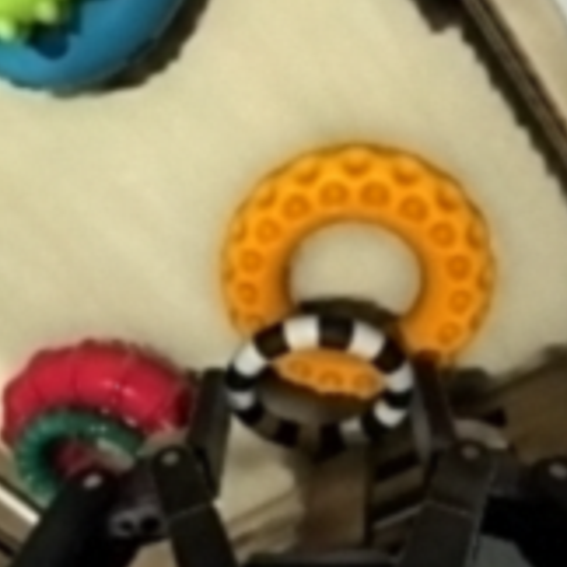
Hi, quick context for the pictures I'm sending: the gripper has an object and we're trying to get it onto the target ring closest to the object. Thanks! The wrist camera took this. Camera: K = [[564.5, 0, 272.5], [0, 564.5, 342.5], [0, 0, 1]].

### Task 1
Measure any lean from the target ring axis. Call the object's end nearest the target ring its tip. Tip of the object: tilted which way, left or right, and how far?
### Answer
7.2° to the left
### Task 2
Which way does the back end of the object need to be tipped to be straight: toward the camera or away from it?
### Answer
The back end needs to be tipped toward the camera.
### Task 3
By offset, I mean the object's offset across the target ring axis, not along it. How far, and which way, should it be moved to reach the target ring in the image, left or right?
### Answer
7 mm right
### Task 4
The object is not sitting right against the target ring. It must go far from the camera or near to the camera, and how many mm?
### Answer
Near to the camera, by 26 mm.
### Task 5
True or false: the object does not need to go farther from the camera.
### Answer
True
